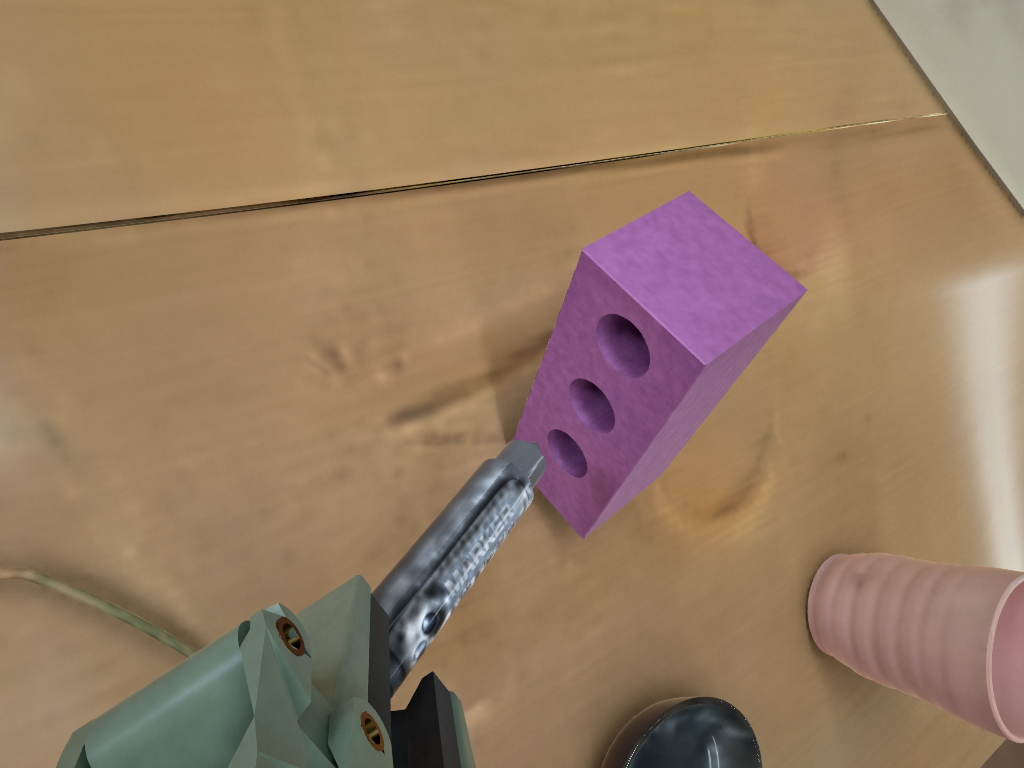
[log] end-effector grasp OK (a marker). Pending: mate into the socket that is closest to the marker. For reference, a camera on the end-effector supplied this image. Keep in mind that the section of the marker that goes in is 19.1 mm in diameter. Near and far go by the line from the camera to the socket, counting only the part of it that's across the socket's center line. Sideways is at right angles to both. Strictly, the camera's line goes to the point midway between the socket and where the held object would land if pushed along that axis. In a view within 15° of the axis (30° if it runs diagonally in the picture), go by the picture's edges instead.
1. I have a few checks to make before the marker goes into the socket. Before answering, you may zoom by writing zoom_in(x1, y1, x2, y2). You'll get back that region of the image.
zoom_in(340, 280, 680, 620)
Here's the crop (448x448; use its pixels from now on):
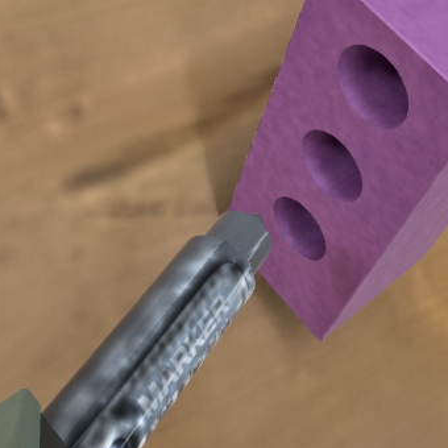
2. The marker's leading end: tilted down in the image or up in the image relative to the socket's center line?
Up
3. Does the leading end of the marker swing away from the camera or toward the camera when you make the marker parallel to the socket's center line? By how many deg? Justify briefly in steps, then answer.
If it were straight, the marker would be seen about 63° from end-on
It's seen about 49° from end-on
Its back end leans 63 - 49 = 14° toward the camera, so its leading end points away from the camera
So: Toward, 14°
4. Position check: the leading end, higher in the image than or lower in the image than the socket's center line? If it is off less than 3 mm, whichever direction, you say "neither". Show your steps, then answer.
Leading end at [258, 216], socket at [331, 166]
Gap along the axis ≈ 25.4 mm
Pushed straight in, it lands at [331, 166]
Its miss has a component of 0.2 px up in the image
Scale that way ≈ 3.92 px/mm
Offset = 0.2 / 3.92 = 0.1 mm
So: neither
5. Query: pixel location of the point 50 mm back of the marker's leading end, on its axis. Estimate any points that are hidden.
[145, 362]
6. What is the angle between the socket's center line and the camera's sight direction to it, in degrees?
57°
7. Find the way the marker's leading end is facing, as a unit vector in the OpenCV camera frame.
[0.49, -0.54, 0.68]
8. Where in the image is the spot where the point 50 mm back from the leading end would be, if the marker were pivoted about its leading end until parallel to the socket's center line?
[90, 333]
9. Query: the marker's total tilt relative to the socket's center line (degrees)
19°
